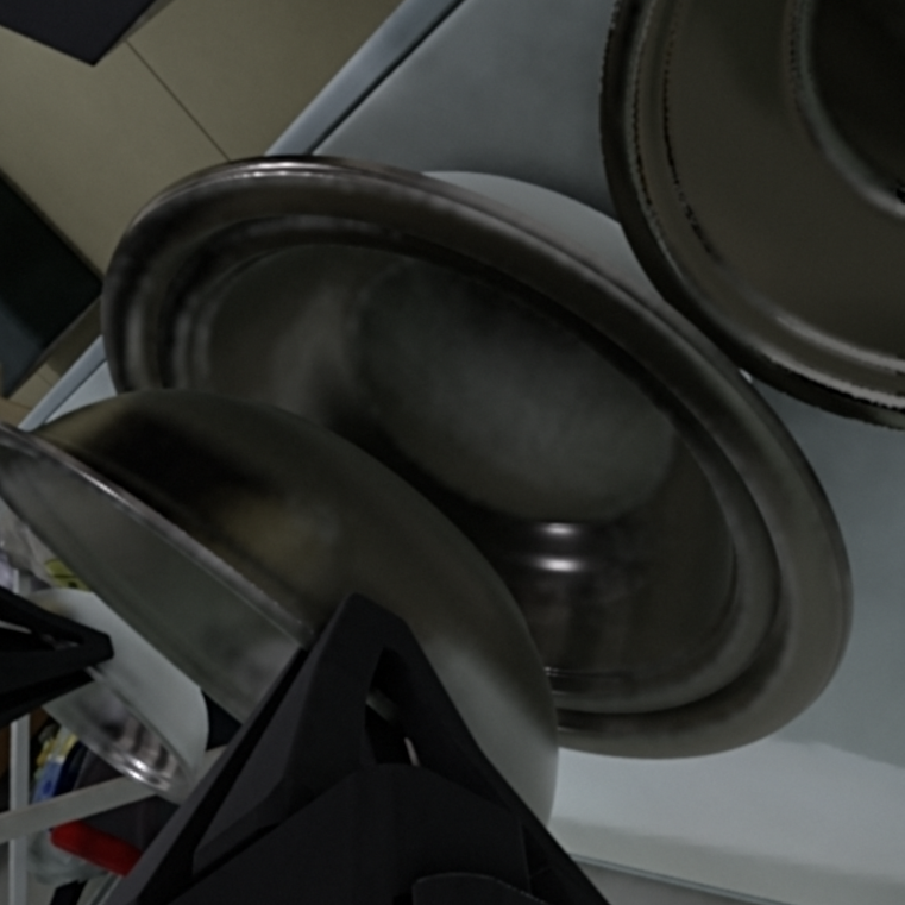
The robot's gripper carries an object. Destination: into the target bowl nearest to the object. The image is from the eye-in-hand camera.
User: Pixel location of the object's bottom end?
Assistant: (359, 544)

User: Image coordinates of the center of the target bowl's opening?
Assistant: (411, 530)

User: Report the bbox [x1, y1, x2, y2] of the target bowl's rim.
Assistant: [128, 212, 794, 740]

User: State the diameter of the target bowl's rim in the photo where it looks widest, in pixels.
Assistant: 748 px

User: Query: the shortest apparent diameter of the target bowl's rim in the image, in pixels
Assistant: 402 px

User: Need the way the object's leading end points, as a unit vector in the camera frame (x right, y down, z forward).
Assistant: [0.62, -0.75, 0.24]

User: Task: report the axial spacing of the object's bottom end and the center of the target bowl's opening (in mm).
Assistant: 16.9 mm

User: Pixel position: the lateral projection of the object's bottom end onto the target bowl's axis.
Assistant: (385, 569)

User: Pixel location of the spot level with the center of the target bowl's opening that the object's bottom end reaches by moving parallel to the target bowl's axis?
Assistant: (386, 506)

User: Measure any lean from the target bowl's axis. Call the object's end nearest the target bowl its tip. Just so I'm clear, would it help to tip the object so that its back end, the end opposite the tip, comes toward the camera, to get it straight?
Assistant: Yes

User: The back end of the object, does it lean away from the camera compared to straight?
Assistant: Yes

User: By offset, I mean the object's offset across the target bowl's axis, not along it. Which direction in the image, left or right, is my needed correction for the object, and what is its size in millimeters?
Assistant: Right, 11.2 mm

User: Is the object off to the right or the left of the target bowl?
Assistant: It's off to the left.

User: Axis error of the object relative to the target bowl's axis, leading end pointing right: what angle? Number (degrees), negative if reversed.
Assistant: 4

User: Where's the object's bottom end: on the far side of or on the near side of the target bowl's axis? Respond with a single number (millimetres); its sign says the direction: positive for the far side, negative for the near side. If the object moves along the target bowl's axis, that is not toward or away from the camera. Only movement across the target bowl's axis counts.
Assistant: -3.9

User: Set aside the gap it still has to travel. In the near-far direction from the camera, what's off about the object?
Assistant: It's too near the camera.
